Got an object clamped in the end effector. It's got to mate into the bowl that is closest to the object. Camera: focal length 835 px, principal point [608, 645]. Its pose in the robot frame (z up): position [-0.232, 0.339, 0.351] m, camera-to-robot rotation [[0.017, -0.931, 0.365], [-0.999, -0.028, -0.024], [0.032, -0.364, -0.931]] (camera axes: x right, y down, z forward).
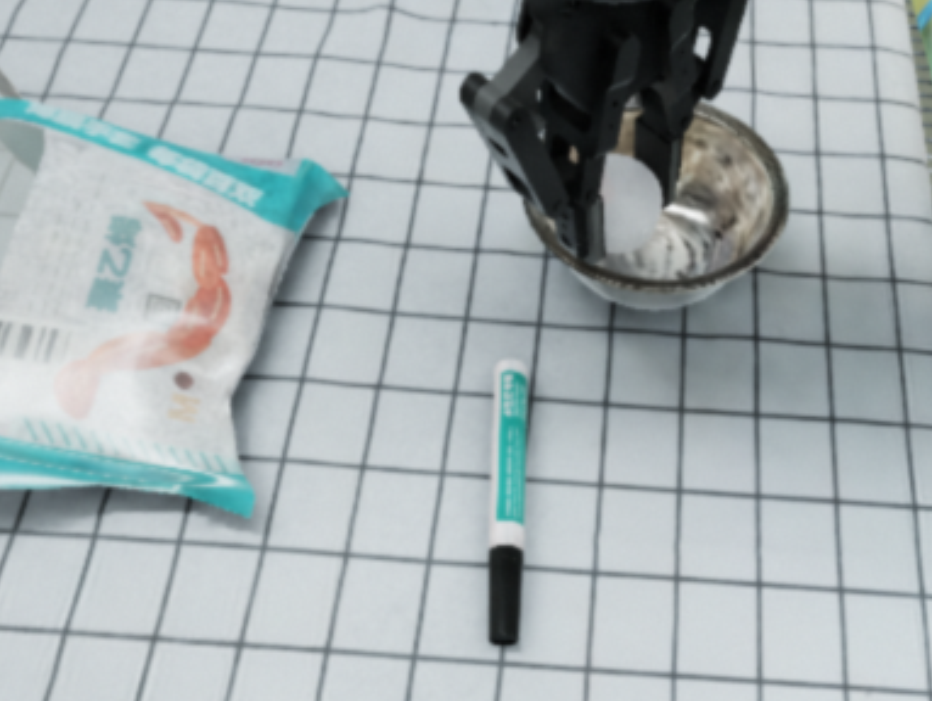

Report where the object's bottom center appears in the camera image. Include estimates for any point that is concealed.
[614, 213]
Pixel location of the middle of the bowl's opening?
[657, 188]
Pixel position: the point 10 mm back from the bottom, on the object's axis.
[617, 200]
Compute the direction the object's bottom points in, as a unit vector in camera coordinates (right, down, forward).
[-0.15, 0.12, 0.98]
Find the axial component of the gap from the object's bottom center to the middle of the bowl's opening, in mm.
10.0 mm
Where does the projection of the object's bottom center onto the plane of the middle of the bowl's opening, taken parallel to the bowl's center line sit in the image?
[613, 231]
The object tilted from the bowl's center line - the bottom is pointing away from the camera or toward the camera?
Away
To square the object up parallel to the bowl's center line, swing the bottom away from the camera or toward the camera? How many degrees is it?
Toward, 14°
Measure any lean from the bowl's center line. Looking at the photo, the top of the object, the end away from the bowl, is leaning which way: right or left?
right
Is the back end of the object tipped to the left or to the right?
right
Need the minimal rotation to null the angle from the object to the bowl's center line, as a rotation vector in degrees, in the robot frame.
[-7, 14, 0]
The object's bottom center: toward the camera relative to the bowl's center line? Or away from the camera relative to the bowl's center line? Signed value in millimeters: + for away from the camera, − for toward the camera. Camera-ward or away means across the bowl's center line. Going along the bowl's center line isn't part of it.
-30.6
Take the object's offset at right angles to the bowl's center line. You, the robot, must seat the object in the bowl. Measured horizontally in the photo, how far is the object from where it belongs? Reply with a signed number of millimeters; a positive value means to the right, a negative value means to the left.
-20.0 mm
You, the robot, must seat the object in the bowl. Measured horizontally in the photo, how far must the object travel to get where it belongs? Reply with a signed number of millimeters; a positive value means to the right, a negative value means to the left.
+20.0 mm
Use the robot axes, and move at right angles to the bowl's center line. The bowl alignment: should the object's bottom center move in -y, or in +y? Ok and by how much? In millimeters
-y, 21.5 mm
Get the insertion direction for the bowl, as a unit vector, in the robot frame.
[0.00, 0.00, -1.00]
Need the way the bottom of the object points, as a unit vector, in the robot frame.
[0.24, 0.13, -0.96]
